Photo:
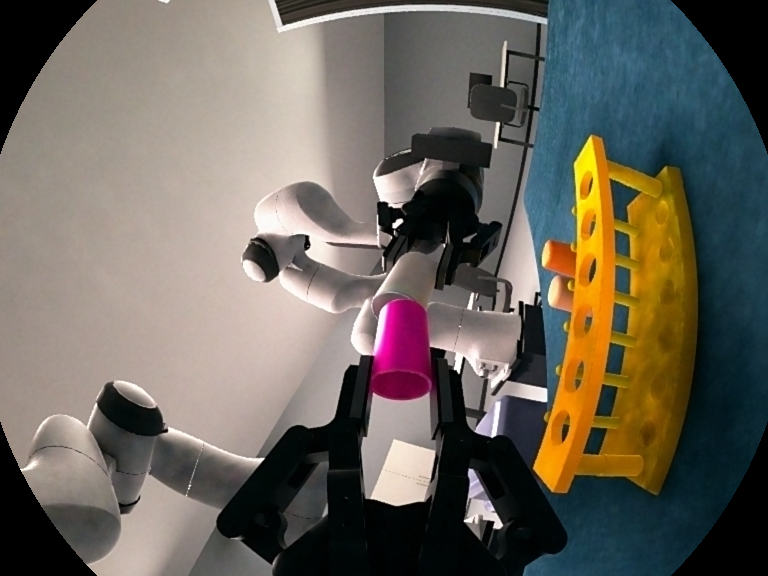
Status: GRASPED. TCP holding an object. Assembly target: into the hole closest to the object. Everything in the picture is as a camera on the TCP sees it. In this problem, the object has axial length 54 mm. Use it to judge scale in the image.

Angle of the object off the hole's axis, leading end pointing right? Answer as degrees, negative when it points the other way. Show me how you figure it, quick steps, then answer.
Leading end at [403, 313]
50 mm back along its center line: [401, 382]
If it were straight, that would be at [376, 378]
The difference has a component of 24.9 px right
At about 1.94 px/mm, that's 24.9 / 1.94 = 12.8 mm
Its tail end leans asin(12.8 / 50) = 15° that way, so its leading end points left
=> -15
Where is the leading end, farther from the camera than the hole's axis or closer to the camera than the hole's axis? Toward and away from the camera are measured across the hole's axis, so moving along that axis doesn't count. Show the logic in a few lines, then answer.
Leading end at [403, 313], hole at [396, 312]
Gap along the axis ≈ 3.8 mm
Pushed straight in, it lands at [405, 309]
Its miss has a component of 6.6 px closer to the camera
Scale that way ≈ 1.06 px/mm
Offset = 6.6 / 1.06 = 6.2 mm
=> Closer
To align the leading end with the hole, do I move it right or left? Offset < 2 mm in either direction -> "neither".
Left
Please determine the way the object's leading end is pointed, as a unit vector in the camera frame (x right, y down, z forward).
[0.07, -0.65, 0.75]
